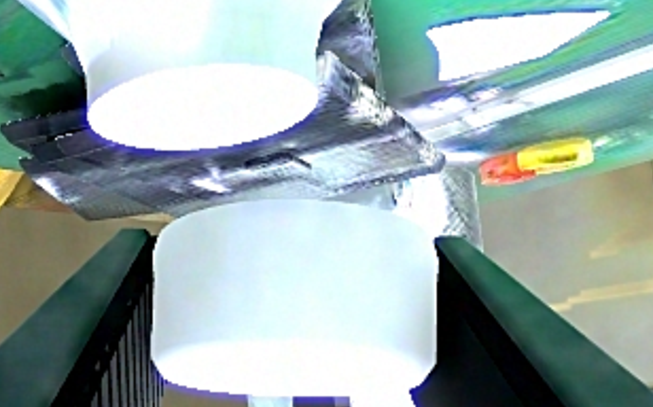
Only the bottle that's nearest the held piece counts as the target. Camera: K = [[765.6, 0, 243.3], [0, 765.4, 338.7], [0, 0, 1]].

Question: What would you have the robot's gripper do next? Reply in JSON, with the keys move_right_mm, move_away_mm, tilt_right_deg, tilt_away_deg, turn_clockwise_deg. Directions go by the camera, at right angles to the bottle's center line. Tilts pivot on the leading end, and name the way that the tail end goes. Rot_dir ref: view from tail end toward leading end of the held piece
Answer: {"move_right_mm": -9.6, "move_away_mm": 0.3, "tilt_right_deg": 8, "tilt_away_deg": 8, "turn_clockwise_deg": 0}

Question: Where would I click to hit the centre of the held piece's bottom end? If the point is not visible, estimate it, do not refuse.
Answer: [293, 249]

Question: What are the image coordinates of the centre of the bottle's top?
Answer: [204, 112]

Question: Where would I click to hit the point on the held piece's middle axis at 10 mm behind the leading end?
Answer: [292, 325]

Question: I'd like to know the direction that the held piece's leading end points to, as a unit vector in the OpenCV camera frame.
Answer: [0.03, -0.98, 0.19]

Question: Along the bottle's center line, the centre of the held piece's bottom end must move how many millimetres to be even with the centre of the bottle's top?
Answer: 19.4 mm

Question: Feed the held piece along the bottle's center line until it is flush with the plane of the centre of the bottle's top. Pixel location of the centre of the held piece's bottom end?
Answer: [277, 103]

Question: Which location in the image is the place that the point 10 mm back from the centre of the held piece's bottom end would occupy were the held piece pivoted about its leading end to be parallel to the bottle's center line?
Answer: [302, 326]
